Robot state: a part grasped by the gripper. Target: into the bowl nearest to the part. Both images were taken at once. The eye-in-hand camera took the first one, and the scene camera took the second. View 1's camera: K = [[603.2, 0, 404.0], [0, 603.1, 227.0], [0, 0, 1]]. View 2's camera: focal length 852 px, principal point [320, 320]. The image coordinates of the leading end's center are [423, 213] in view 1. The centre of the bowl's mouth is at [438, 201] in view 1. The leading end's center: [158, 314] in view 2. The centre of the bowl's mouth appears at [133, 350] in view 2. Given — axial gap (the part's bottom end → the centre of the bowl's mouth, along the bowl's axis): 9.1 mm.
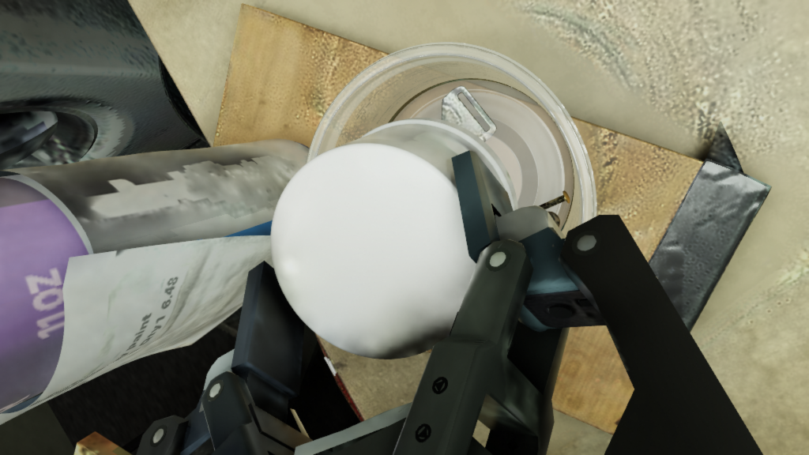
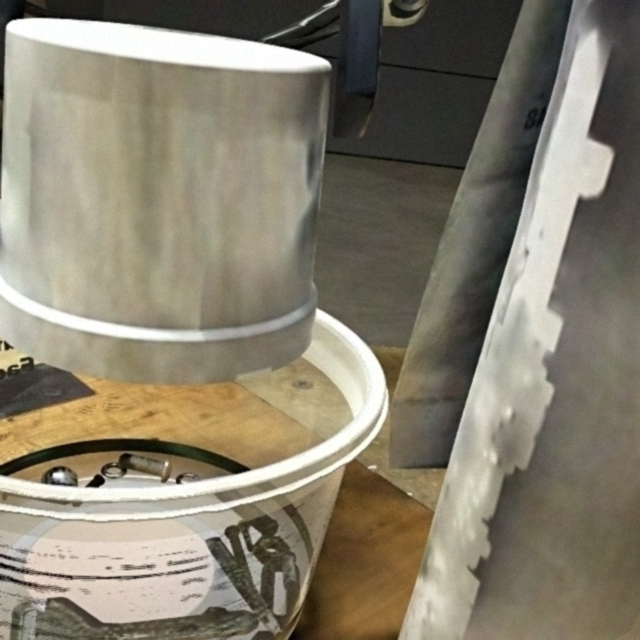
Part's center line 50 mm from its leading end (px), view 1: [379, 248]
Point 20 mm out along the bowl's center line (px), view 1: [424, 210]
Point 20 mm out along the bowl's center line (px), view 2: [138, 268]
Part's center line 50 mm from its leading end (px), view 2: [173, 87]
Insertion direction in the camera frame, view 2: [-0.13, 0.91, 0.40]
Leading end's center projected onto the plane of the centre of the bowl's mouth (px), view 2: [155, 350]
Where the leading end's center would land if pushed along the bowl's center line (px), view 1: [429, 209]
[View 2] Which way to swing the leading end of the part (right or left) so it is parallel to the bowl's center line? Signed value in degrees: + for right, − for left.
0
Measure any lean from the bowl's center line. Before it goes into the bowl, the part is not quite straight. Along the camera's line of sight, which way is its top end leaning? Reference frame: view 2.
Away from the camera
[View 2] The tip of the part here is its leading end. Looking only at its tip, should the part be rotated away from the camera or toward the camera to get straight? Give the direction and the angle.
Away from the camera, 2°
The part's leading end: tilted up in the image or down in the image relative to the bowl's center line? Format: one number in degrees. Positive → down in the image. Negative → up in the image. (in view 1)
-2
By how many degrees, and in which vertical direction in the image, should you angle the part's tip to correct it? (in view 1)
2° down
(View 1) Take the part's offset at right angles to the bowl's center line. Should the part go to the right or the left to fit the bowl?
It should go to the right.
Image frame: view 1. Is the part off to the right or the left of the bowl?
It's off to the left.
